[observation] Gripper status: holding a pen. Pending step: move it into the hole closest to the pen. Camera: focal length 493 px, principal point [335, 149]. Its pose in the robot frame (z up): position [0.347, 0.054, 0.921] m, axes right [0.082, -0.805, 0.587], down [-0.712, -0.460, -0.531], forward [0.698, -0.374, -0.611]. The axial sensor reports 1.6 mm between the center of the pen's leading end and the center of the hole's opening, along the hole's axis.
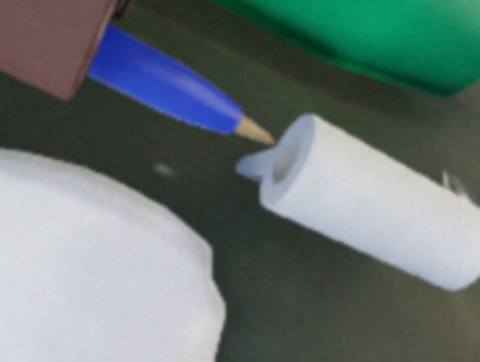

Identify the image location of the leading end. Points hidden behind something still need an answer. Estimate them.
[276, 143]
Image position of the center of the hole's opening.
[286, 159]
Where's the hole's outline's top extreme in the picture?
[298, 135]
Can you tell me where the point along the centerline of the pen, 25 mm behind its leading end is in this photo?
[134, 68]
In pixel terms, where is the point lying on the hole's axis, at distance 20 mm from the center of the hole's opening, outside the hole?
[172, 101]
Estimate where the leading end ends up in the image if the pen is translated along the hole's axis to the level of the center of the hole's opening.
[284, 147]
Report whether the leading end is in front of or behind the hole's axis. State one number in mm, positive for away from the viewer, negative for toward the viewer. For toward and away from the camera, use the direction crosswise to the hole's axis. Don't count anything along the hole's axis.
+4.0
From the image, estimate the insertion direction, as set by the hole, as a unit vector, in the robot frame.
[0.03, -1.00, 0.00]
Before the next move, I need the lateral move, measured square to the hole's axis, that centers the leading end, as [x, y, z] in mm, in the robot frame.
[-3.9, -0.1, 1.7]
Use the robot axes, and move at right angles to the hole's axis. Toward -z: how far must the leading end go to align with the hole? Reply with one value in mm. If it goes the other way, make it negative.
-1.7
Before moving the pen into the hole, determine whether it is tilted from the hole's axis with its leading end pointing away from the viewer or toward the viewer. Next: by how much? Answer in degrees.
0 degrees
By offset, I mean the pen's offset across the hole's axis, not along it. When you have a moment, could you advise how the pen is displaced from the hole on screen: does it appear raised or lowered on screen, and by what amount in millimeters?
Raised, 1.6 mm
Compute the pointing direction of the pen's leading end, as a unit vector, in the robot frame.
[0.02, -1.00, 0.00]
